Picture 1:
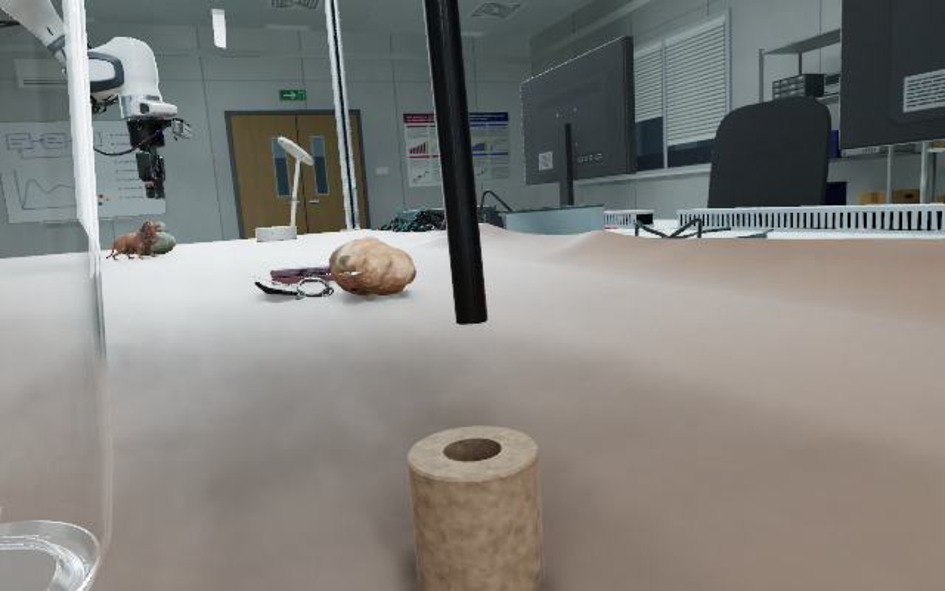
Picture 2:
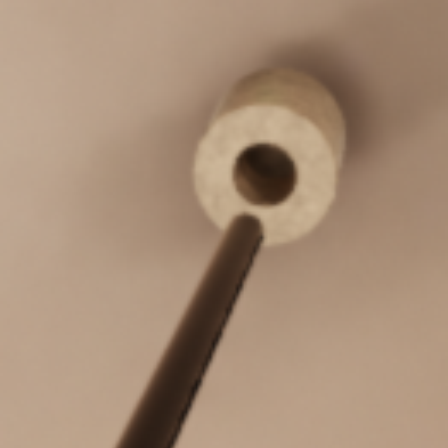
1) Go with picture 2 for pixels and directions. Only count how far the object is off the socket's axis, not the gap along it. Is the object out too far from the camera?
Yes

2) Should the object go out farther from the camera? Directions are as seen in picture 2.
No

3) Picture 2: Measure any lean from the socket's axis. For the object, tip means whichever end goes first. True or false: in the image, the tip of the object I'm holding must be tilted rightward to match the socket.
False

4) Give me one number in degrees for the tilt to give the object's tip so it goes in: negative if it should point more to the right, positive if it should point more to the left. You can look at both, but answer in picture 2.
+2°

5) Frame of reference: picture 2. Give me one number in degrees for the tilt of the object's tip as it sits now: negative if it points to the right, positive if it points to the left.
-2°
